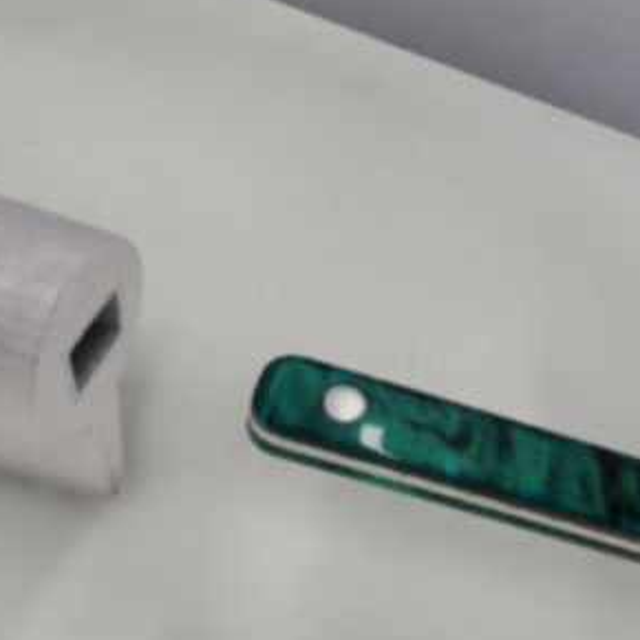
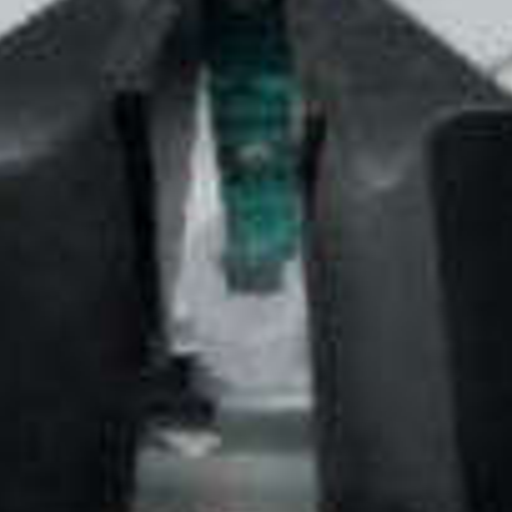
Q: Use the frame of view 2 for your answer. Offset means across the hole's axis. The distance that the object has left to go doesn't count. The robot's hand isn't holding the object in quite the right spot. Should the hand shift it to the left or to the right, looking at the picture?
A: It should shift it to the left.
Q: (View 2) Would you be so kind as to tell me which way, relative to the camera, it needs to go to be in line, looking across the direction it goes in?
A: Away from the camera
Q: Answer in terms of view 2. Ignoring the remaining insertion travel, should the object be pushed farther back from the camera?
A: Yes.
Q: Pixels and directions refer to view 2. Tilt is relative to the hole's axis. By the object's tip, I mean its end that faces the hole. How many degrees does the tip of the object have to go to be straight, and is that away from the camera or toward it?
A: 2°, toward the camera
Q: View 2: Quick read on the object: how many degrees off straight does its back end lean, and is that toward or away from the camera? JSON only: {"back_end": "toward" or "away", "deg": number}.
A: {"back_end": "toward", "deg": 2}
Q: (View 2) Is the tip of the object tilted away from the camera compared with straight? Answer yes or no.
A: yes
